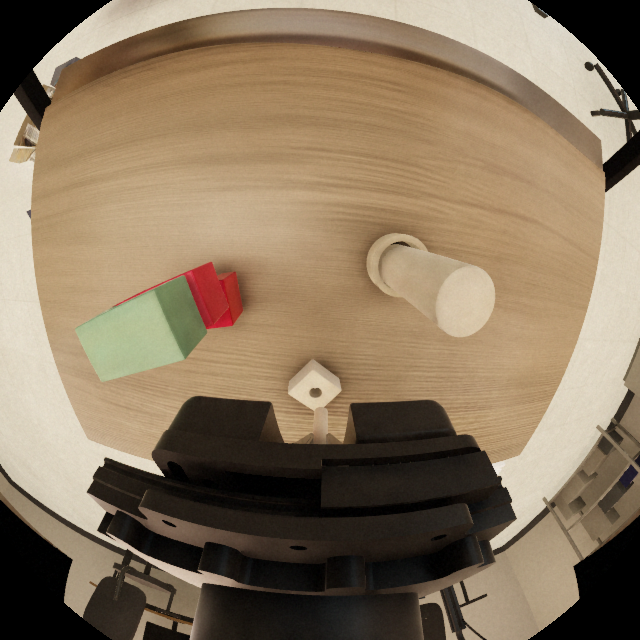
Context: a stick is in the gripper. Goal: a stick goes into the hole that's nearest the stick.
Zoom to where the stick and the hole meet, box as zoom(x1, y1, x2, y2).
zoom(290, 340, 390, 440)
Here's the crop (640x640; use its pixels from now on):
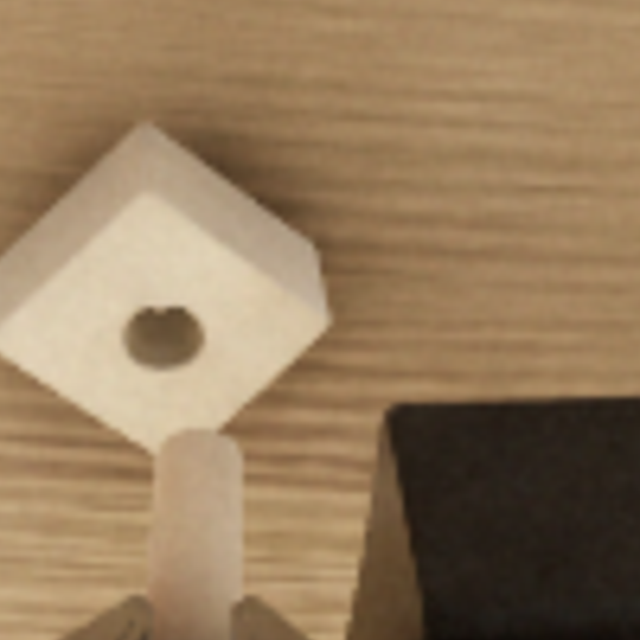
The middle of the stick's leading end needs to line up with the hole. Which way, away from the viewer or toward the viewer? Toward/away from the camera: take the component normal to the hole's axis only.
Away
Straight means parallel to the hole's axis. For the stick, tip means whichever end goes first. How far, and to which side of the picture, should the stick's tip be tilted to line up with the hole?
4.1° to the left
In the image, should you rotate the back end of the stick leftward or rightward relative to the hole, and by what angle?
Rightward, 4.1°
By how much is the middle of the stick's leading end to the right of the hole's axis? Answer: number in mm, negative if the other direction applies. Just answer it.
3
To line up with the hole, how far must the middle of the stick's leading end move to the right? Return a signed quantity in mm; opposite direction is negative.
-3
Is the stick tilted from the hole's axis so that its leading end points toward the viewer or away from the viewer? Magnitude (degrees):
0.3° toward
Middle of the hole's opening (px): (163, 339)
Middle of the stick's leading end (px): (198, 458)
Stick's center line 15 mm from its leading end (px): (195, 557)
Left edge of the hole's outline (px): (122, 342)
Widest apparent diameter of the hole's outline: 81 px
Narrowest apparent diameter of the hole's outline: 64 px
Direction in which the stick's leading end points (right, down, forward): [0.02, -0.36, 0.93]
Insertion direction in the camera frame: [-0.05, -0.35, 0.94]
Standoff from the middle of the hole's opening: 24 mm
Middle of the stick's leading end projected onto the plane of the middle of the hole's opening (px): (188, 325)
